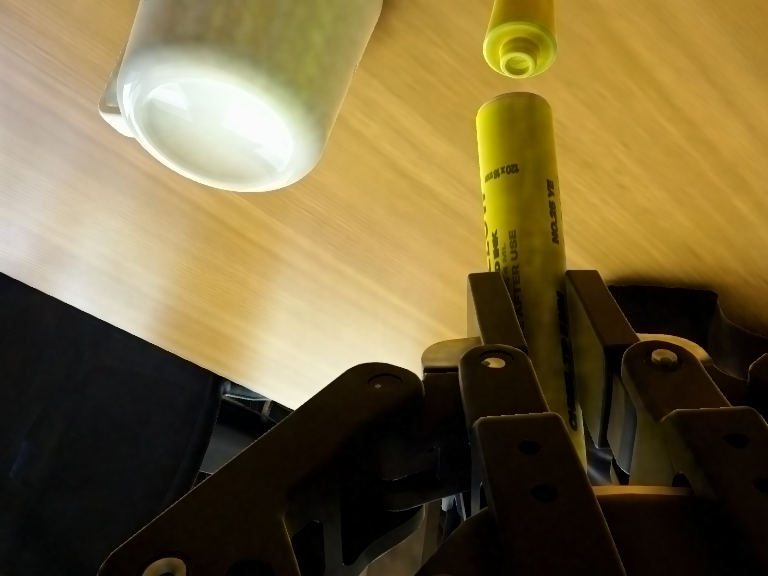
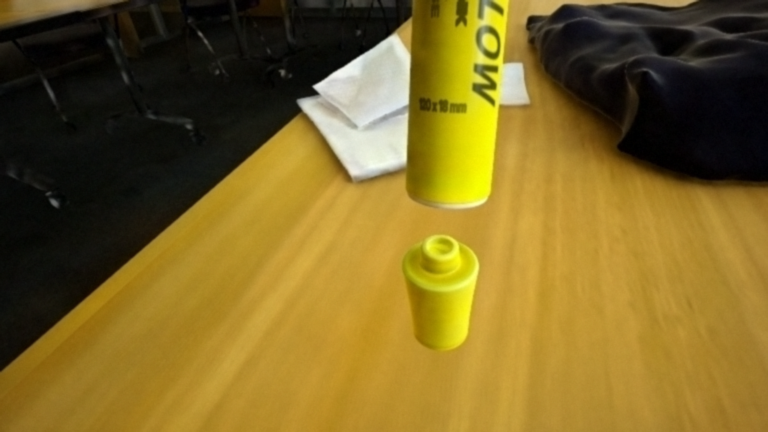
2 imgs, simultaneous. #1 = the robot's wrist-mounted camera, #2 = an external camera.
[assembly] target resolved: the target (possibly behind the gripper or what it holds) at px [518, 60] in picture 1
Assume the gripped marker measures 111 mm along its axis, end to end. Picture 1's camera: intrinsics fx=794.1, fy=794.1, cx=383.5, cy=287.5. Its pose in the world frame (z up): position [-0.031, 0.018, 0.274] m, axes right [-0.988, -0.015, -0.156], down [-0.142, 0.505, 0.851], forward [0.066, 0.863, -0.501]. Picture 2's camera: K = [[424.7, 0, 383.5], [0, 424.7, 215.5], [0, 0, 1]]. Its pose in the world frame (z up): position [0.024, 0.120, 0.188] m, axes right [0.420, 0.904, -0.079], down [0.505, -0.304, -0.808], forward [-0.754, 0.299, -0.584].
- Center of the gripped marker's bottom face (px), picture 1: (513, 111)
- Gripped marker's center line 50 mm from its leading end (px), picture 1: (530, 306)
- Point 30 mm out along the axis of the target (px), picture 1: (509, 152)
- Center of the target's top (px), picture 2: (439, 251)
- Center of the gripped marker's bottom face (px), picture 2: (446, 195)
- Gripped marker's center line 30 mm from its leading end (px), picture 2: (457, 48)
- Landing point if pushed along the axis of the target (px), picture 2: (446, 248)
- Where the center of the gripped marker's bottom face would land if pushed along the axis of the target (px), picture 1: (518, 66)

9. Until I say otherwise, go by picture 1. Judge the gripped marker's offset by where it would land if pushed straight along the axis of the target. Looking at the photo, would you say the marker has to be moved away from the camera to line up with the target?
No

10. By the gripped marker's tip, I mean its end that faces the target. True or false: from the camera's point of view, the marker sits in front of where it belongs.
False

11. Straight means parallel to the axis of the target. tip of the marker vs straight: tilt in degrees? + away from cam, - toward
-11°

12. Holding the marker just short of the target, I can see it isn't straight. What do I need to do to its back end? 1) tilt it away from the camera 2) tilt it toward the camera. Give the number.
2
